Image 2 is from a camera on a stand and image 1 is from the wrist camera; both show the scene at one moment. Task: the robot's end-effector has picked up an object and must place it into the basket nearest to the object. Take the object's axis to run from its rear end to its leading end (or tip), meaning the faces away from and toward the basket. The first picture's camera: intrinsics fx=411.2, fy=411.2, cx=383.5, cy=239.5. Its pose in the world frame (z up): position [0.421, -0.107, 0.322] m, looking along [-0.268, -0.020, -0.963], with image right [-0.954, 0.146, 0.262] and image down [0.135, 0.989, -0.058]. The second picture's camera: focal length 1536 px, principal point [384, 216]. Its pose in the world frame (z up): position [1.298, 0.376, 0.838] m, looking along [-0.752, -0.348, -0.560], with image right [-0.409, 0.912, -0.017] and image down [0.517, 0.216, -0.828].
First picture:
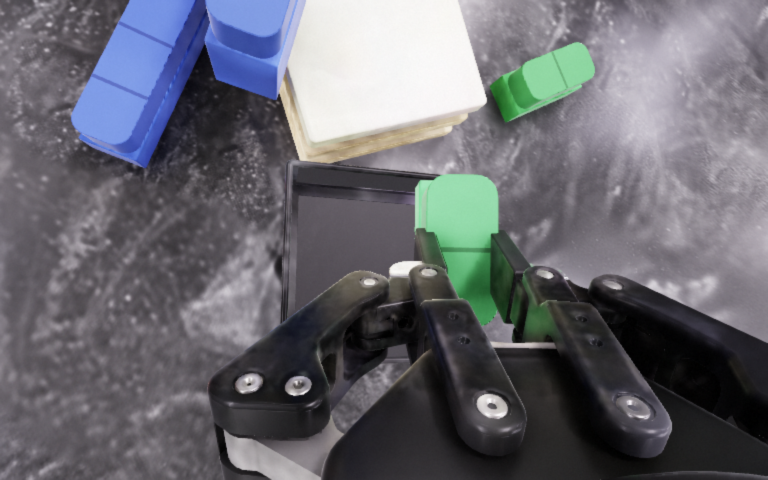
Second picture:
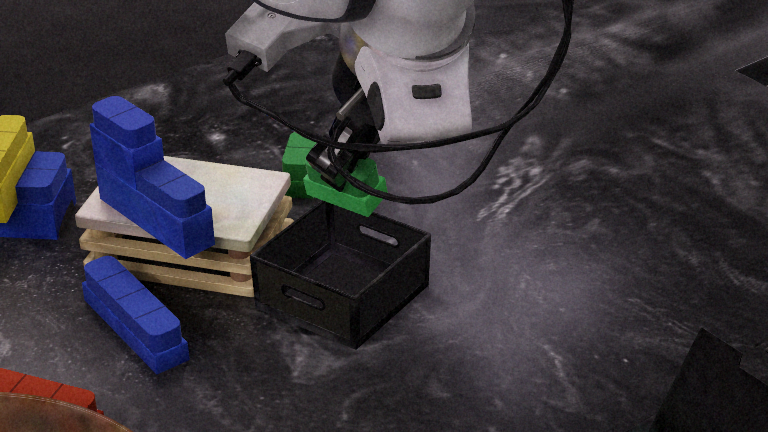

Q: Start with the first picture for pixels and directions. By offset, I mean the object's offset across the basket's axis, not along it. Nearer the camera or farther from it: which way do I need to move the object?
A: Nearer the camera.
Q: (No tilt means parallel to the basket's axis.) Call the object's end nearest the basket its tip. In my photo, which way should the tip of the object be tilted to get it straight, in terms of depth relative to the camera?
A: Toward the camera
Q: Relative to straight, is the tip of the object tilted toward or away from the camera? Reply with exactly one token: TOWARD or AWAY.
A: AWAY
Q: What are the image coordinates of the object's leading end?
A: [446, 251]
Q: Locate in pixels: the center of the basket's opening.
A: [385, 265]
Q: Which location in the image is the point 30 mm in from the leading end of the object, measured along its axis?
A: [458, 250]
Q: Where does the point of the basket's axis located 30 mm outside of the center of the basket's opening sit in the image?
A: [401, 265]
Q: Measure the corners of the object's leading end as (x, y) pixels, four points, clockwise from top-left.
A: [415, 187], [478, 188], [477, 317], [413, 316]
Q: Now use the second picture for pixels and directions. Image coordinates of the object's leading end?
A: [347, 193]
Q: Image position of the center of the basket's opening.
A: [341, 244]
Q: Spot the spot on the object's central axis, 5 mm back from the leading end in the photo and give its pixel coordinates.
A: [346, 189]
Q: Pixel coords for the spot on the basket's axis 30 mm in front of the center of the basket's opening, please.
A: [340, 214]
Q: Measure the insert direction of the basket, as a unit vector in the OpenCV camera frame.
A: [0.02, 0.83, 0.56]
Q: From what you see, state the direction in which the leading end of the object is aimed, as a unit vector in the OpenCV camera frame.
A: [0.14, 0.69, 0.71]
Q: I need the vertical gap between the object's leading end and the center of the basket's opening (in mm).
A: 36.9 mm
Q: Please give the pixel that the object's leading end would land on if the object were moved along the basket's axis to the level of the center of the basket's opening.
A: [348, 230]
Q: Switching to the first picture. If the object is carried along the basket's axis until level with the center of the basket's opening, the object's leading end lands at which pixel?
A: [419, 253]
